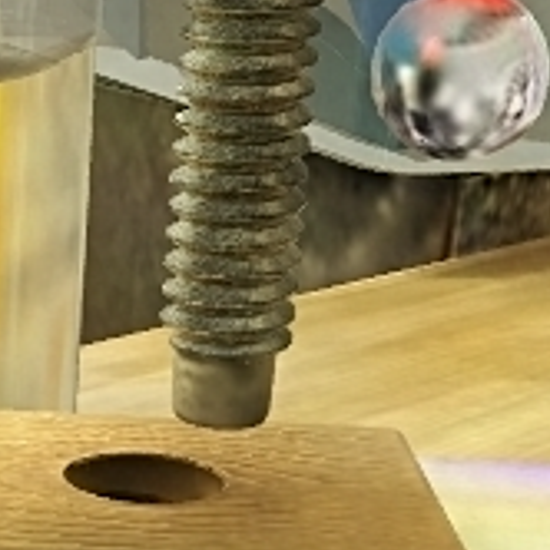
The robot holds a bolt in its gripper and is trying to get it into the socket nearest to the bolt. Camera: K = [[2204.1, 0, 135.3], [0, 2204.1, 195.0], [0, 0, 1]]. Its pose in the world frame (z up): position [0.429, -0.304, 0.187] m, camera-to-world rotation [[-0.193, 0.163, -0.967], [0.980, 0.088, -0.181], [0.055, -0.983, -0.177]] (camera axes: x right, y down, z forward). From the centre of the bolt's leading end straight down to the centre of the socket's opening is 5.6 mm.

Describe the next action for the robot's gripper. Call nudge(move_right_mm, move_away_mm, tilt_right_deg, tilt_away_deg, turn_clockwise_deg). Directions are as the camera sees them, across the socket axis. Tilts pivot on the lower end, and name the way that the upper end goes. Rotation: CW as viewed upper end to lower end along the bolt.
nudge(-6.0, -0.7, -1, 4, 0)
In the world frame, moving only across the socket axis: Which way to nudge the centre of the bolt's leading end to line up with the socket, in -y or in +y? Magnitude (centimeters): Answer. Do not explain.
-y, 0.58 cm
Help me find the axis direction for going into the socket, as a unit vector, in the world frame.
[0.00, 0.00, -1.00]
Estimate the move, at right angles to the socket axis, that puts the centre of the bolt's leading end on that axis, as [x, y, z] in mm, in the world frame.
[1.7, -5.8, 0.0]
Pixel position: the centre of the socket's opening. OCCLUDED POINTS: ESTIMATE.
(145, 477)
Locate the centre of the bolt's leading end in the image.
(219, 416)
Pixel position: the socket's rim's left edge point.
(65, 471)
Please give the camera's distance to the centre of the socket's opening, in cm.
19.0 cm
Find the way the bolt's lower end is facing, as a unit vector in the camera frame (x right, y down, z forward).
[-0.07, 0.97, 0.25]
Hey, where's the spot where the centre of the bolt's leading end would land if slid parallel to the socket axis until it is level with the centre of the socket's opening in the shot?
(215, 479)
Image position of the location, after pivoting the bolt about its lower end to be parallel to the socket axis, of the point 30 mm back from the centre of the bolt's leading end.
(242, 67)
